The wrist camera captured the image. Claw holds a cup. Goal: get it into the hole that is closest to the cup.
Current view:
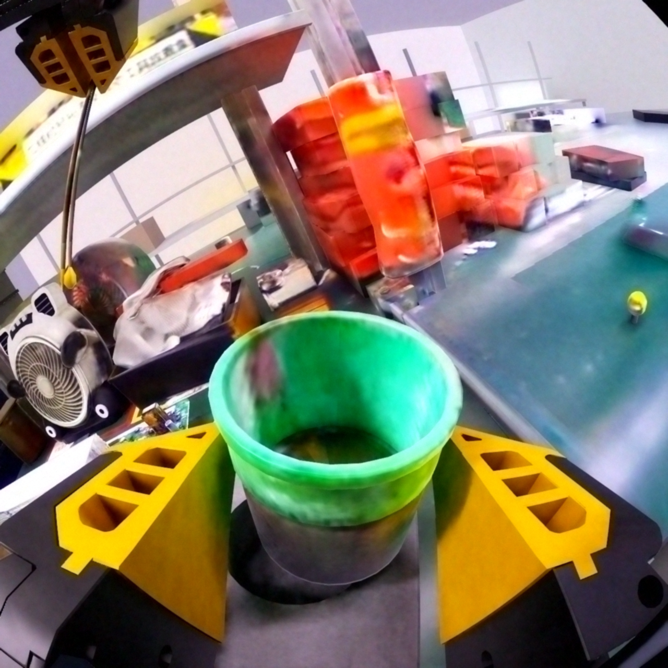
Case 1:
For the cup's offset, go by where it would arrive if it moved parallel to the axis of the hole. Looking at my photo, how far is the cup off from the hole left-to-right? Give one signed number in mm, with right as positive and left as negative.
+15 mm
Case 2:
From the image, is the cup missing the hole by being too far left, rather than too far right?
No
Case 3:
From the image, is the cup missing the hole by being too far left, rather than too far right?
No
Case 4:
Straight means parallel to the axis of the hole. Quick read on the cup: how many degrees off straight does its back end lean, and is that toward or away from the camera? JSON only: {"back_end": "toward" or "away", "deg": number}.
{"back_end": "toward", "deg": 10}
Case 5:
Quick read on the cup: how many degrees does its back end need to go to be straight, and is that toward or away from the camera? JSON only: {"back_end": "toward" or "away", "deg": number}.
{"back_end": "away", "deg": 10}
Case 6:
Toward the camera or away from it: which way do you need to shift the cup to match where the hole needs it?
Toward
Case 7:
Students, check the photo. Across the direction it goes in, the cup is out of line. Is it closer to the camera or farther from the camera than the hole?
Farther
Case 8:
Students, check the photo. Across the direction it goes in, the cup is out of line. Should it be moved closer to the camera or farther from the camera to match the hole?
Closer
